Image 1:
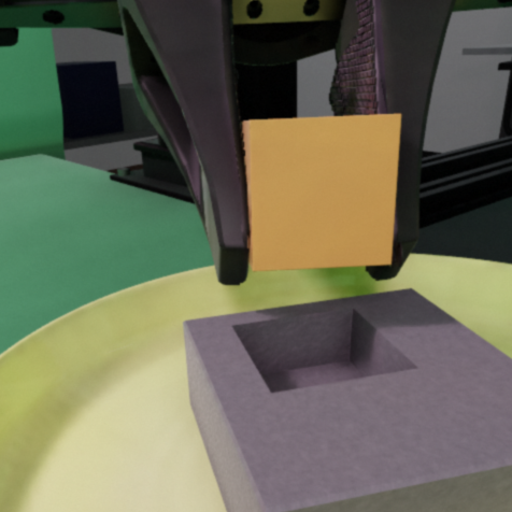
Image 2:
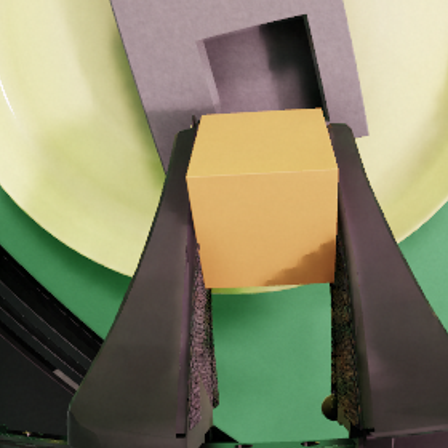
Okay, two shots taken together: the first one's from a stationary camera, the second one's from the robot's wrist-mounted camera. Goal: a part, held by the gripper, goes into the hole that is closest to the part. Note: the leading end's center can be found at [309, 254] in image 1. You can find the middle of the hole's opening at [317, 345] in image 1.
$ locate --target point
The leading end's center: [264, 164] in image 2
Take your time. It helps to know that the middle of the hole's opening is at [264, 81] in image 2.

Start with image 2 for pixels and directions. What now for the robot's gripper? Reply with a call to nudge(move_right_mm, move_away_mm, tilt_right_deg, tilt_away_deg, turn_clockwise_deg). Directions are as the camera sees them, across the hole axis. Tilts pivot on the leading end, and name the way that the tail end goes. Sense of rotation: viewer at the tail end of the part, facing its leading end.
nudge(1.3, -18.7, 1, -7, -10)
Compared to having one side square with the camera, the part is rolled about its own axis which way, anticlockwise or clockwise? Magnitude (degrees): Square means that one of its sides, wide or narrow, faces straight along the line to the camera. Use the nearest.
2.5° anticlockwise
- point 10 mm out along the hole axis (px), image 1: [318, 302]
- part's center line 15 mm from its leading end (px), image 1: [310, 188]
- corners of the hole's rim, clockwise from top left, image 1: [231, 325], [352, 307], [418, 368], [271, 393]
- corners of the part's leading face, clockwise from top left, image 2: [201, 115], [321, 108], [321, 208], [214, 214]
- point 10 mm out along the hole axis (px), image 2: [265, 90]
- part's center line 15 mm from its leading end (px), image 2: [265, 196]
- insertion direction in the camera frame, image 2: [0.02, -0.38, 0.92]
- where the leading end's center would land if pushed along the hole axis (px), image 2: [264, 145]
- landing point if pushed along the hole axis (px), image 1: [307, 310]
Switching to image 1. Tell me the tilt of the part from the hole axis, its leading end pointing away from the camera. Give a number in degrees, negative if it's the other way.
-7.4
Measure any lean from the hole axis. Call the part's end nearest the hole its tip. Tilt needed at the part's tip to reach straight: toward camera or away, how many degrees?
Away, 7.4°
